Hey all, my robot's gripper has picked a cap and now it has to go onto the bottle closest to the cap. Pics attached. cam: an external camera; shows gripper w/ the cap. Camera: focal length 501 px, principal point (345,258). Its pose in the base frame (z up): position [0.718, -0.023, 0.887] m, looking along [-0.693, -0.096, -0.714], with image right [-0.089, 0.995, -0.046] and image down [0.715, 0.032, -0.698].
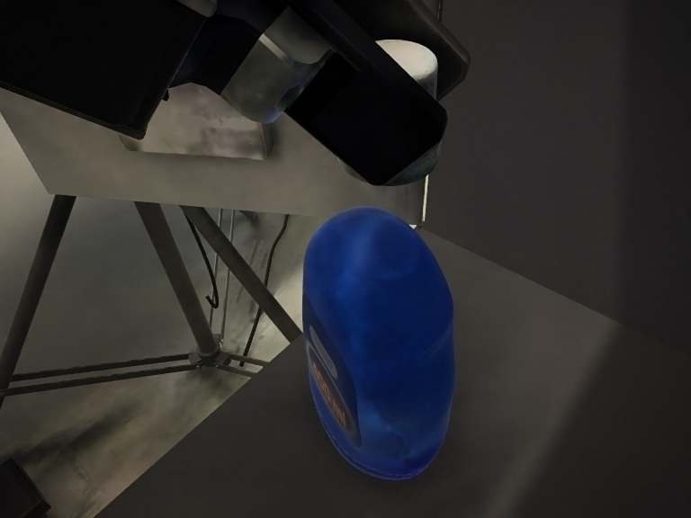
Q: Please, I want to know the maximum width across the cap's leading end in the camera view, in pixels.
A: 102 px

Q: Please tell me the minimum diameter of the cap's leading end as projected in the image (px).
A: 61 px

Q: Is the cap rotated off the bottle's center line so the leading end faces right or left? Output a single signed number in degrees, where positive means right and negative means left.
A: -1

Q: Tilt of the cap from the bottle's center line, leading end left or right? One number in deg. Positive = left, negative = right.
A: 1

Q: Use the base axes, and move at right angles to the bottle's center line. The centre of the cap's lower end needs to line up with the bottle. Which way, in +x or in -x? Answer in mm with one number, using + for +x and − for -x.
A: -2.3

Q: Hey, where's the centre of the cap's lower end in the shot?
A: (387,154)

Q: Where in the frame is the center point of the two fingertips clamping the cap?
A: (426,121)

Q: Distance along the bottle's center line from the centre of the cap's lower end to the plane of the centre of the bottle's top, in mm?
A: 27.0 mm

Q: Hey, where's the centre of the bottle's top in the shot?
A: (370,227)

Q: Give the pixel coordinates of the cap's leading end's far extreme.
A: (387,125)

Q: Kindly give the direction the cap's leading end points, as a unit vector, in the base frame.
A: [-0.04, -0.03, -1.00]

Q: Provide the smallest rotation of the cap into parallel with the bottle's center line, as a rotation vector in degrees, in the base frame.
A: [1, -2, 0]

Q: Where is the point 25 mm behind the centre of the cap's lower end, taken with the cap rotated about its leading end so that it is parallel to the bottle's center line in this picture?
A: (389,55)

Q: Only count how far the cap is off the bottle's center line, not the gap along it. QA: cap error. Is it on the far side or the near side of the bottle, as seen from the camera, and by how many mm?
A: Near side, 2.5 mm

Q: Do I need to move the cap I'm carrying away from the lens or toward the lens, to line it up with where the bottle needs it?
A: I need to move it away from the lens.

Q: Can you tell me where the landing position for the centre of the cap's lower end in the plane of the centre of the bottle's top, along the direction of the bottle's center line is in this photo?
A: (386,233)

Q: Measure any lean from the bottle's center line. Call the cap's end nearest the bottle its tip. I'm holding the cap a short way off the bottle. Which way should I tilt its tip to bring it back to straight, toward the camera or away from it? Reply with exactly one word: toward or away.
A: toward

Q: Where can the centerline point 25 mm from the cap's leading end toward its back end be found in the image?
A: (392,58)
